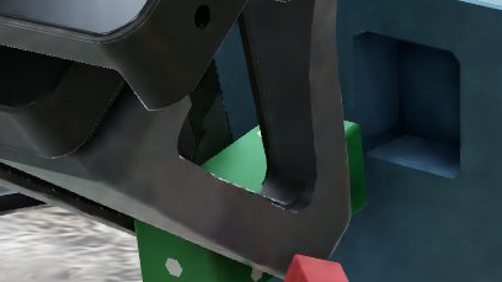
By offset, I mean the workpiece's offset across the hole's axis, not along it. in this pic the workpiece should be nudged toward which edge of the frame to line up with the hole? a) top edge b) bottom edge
a

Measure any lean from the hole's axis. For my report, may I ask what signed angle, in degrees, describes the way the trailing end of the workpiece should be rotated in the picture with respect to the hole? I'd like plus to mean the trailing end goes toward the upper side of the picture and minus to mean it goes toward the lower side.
+8.2°

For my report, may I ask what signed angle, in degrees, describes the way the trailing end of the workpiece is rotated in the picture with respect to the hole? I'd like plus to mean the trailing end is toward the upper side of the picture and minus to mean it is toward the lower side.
-8.2°

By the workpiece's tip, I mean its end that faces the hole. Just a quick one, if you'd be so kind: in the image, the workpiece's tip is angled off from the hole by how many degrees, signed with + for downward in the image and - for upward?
-8.2°

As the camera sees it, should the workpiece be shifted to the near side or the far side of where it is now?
the near side

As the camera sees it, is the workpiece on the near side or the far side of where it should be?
the far side

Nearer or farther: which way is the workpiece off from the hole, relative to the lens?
Farther
